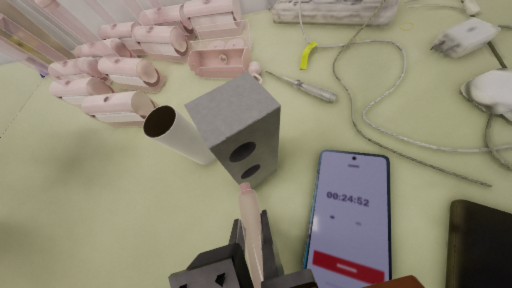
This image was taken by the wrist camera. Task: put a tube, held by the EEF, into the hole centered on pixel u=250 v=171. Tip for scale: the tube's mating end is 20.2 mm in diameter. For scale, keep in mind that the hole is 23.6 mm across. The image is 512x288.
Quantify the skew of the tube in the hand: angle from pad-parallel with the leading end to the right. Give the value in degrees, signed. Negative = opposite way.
0

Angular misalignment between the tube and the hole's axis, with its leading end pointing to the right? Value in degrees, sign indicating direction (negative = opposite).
+18
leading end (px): (244, 184)
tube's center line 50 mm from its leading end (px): (255, 236)
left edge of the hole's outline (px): (241, 178)
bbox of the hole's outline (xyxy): [240, 164, 260, 178]
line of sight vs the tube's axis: 70°
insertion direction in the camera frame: [-0.54, -0.72, 0.44]
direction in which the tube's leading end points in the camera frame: [-0.24, -0.80, 0.54]
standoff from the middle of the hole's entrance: 3.8 mm
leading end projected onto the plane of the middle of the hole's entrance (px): (242, 181)
